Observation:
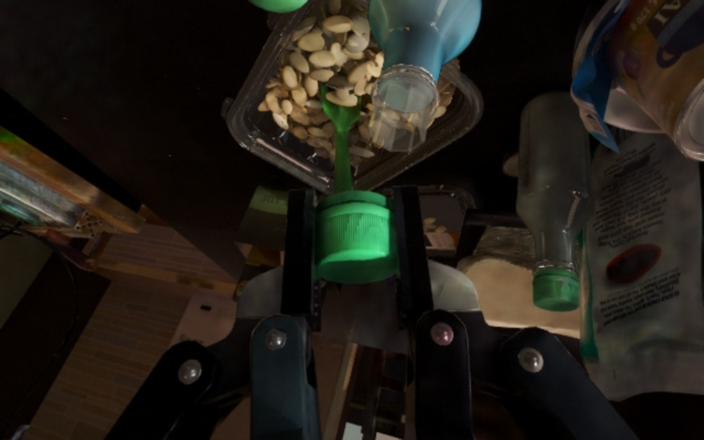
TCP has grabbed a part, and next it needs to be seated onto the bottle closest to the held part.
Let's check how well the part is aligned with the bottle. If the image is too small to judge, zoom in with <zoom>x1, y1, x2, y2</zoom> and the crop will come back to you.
<zoom>220, 100, 470, 350</zoom>
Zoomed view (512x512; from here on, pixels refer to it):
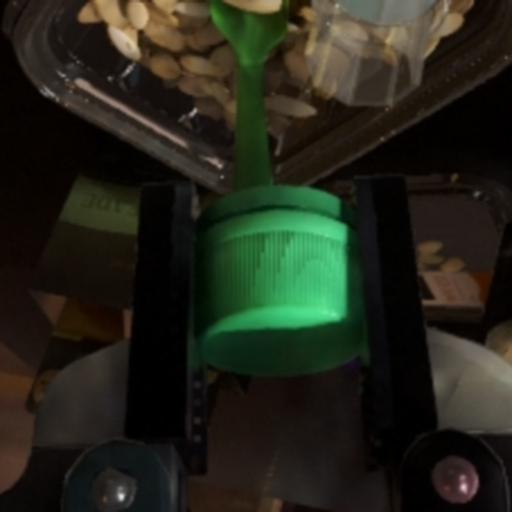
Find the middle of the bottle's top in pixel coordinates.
(361, 70)
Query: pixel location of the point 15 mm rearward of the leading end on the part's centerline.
(279, 322)
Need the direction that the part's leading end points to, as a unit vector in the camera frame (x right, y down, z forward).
[-0.03, -0.87, 0.49]
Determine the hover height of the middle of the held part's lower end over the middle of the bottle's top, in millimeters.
36.5 mm
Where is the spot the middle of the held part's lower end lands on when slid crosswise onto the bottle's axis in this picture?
(319, 250)
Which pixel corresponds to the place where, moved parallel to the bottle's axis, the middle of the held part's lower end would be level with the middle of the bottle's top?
(324, 49)
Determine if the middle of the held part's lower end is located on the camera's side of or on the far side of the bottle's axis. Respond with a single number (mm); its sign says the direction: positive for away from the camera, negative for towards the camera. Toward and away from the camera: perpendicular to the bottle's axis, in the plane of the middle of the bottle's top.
-2.9
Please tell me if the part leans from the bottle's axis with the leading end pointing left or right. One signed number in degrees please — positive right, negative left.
-15
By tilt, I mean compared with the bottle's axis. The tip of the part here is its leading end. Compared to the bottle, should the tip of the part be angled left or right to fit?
Right.
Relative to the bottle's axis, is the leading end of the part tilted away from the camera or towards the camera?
away
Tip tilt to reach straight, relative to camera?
3° toward the camera.
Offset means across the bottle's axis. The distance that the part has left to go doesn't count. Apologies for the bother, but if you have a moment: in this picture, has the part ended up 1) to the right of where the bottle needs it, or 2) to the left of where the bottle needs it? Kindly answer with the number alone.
2
